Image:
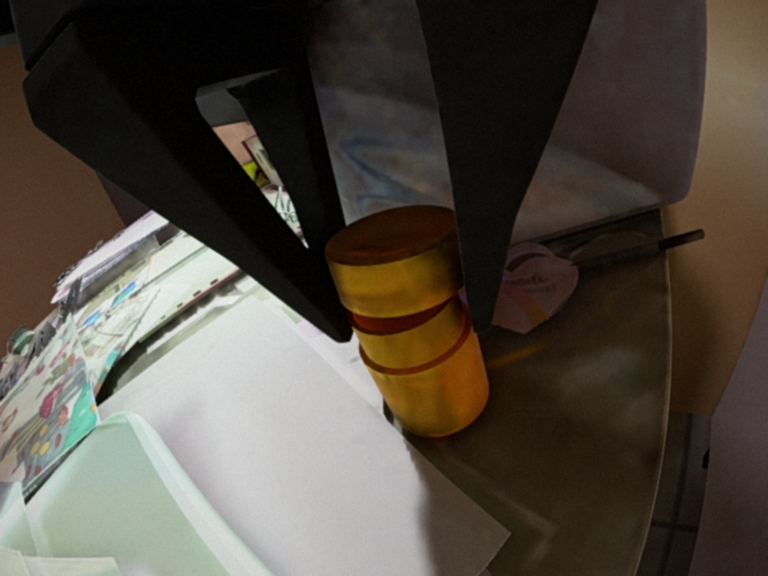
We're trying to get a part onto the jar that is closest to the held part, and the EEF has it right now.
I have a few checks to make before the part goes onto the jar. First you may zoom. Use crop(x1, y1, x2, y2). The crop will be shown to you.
crop(260, 160, 500, 400)
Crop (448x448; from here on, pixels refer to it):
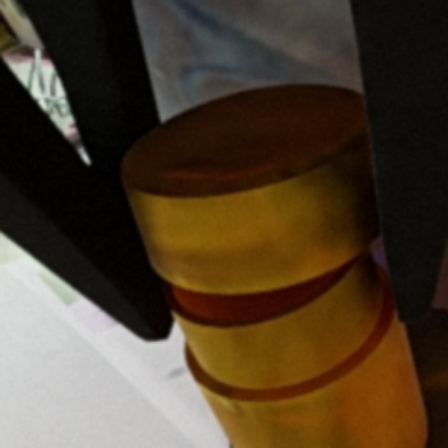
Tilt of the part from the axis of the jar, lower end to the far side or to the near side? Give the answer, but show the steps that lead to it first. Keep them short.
Lower end at (267, 218)
10 mm back along its center line: (247, 139)
If it were straight, that would be at (238, 143)
The difference has a component of 1.4 px to the far side
At about 3.83 px/mm, that's 1.4 / 3.83 = 0.4 mm
Its rear end leans asin(0.4 / 10) = 2° that way, so its lower end points to the near side
Answer: near side
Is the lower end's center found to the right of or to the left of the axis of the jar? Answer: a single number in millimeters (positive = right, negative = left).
2.2
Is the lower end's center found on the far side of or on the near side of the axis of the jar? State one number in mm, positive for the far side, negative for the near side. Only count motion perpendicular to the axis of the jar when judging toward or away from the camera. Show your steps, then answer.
Lower end at (267, 218), jar at (261, 252)
Gap along the axis ≈ 3.2 mm
Pushed straight on, it lands at (276, 240)
Its miss has a component of 5.9 px to the far side
Scale that way ≈ 4.73 px/mm
Offset = 5.9 / 4.73 = 1.2 mm
Answer: 1.2
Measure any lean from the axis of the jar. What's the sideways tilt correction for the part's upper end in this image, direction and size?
Left, 6°
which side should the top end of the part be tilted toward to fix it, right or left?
left
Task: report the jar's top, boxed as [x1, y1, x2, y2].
[162, 192, 364, 326]
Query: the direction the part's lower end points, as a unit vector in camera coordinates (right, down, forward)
[0.24, 0.84, 0.49]
